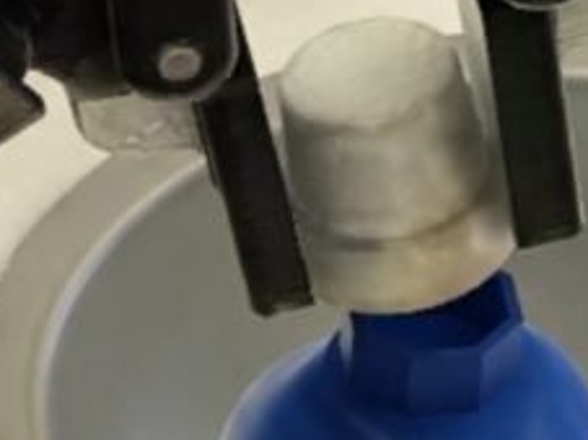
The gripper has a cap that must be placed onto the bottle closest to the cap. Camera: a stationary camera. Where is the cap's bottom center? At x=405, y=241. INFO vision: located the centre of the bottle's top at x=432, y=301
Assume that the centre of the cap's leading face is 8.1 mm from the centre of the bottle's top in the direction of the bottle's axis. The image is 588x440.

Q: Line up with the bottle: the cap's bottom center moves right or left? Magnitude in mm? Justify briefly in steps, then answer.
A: Bottom at x=405, y=241, bottle at x=432, y=301
Gap along the axis ≈ 8.1 mm
Pushed straight on, it lands at x=402, y=300
Its miss has a component of 29.6 px left
Scale that way ≈ 9.32 px/mm
Offset = 29.6 / 9.32 = 3.2 mm
Answer: 3.2 mm right

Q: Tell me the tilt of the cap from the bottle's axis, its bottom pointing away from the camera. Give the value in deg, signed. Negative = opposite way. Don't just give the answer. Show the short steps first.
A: If it were straight, the cap would be seen about 52° from end-on
It's seen about 51° from end-on
Its back end leans 52 - 51 = 1° closer to the camera, so its bottom points farther from the camera
Answer: 1
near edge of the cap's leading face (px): x=402, y=317
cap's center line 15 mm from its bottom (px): x=381, y=132
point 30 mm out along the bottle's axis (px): x=442, y=78
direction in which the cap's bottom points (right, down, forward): [0.15, 0.78, 0.60]
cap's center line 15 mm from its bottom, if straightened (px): x=409, y=129
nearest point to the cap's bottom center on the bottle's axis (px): x=435, y=242
